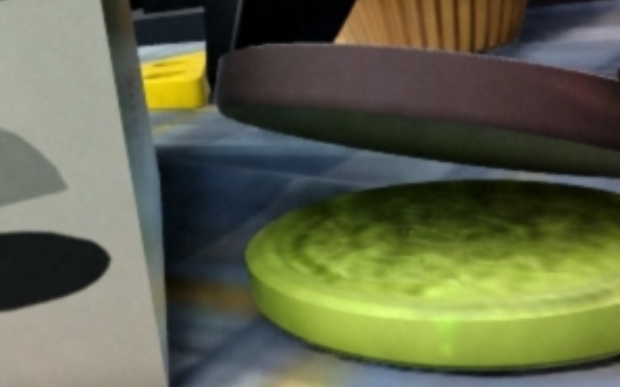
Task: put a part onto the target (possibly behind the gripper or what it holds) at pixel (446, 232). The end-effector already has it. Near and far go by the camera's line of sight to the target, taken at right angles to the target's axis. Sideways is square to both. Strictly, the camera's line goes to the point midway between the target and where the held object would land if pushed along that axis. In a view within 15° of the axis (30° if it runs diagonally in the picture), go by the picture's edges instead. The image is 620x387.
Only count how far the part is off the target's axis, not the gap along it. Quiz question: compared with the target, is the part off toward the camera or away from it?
Toward it
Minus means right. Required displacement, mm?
-1.2 mm
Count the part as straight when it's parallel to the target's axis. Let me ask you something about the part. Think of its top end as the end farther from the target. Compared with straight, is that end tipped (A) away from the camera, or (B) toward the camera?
A
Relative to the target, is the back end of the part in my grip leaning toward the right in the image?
Yes
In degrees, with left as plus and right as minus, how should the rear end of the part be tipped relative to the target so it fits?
+14°
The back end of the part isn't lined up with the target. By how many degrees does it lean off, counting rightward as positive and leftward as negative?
+14°
